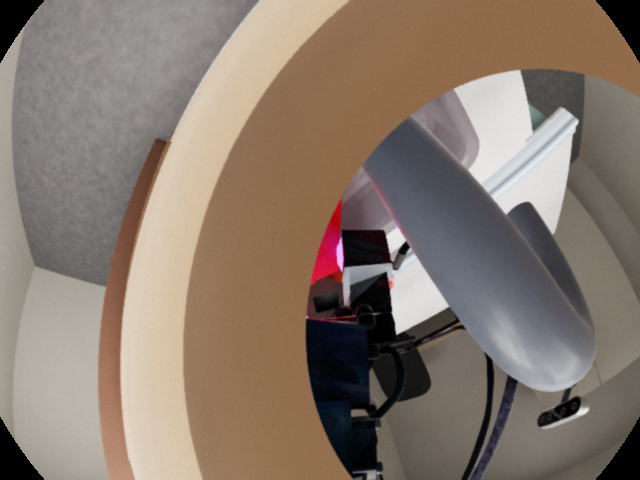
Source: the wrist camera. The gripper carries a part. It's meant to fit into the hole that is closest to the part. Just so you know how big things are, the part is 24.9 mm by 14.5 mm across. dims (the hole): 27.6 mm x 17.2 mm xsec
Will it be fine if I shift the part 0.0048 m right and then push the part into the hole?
Not yet. Roll the part 12° clockwise, as seen from its back end. Then make that move, and push it straight in.
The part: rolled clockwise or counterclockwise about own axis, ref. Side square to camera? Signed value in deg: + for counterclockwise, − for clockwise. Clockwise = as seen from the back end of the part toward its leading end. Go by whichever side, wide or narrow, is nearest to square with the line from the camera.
+21
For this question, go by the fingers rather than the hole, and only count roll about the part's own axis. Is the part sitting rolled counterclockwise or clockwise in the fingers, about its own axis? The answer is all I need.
counterclockwise
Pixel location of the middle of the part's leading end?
[319, 270]
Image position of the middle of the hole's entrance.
[327, 301]
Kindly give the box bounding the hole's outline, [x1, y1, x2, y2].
[312, 291, 343, 313]
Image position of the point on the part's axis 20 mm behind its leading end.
[318, 256]
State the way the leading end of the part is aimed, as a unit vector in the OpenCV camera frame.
[0.03, 0.57, 0.82]
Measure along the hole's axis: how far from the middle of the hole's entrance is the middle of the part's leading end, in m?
Hard to tell from this far: roughly 0.0530 to 0.0790 m. A closer look would help.
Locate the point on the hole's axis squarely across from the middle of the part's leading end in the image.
[325, 270]
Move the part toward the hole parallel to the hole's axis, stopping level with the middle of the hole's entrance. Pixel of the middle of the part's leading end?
[323, 302]
